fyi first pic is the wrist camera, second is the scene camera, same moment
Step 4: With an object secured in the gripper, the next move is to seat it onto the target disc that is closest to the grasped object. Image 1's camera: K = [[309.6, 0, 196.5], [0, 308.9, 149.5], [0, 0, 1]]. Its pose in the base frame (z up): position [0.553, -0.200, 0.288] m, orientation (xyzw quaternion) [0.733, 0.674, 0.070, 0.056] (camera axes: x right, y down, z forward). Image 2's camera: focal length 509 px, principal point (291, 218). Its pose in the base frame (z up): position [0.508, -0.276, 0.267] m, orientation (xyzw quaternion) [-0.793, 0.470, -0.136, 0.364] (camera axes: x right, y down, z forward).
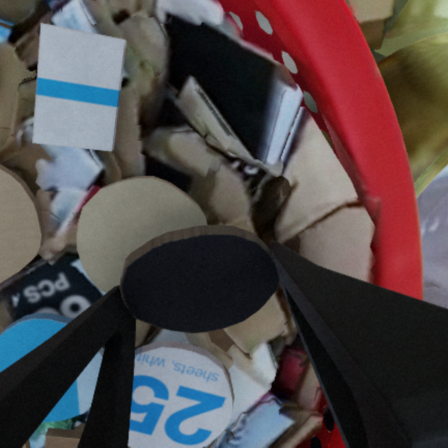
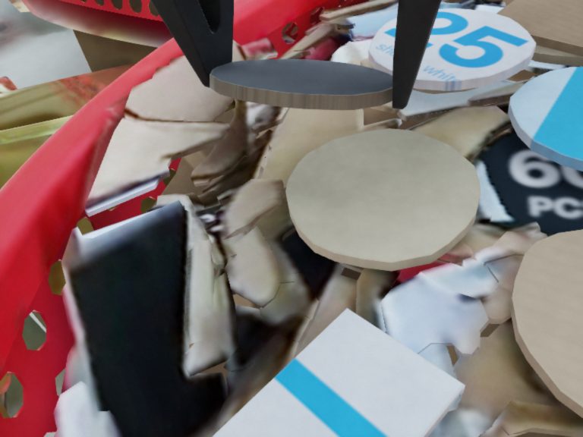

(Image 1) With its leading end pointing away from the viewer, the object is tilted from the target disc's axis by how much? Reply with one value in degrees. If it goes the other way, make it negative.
-20.2
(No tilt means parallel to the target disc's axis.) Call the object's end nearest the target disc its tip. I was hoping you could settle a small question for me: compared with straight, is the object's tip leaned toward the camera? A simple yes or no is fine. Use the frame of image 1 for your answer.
Yes
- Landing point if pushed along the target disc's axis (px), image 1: (197, 240)
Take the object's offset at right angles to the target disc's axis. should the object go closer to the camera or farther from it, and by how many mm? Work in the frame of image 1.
farther from the camera, 4.3 mm
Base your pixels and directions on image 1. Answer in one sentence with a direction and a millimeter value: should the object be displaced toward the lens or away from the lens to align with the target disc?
It should be displaced 4.3 mm away from the lens.
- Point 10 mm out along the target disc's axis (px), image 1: (139, 255)
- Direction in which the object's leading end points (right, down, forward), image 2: [-0.04, 0.90, 0.44]
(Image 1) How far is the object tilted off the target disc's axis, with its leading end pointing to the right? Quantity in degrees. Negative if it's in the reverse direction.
-5.9
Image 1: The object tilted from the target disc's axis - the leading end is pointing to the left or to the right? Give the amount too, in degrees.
Left, 5.9°
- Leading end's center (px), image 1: (199, 279)
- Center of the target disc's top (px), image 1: (142, 243)
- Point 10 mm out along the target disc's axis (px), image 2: (381, 161)
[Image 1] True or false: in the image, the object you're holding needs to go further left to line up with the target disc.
True
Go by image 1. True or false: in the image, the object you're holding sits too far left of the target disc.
False
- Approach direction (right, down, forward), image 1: [-0.03, -0.18, 0.98]
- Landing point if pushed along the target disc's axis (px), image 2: (314, 165)
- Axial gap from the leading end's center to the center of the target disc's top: 29.6 mm
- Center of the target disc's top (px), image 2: (381, 186)
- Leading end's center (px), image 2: (304, 86)
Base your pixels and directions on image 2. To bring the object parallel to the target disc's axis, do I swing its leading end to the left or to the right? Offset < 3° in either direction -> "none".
Right
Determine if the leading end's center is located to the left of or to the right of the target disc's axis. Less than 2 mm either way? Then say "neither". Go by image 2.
Left
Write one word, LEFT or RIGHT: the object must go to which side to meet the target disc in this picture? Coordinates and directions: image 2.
RIGHT
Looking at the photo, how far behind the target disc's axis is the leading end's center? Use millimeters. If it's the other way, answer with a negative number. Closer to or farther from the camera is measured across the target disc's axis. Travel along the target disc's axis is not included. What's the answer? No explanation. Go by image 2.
12.9
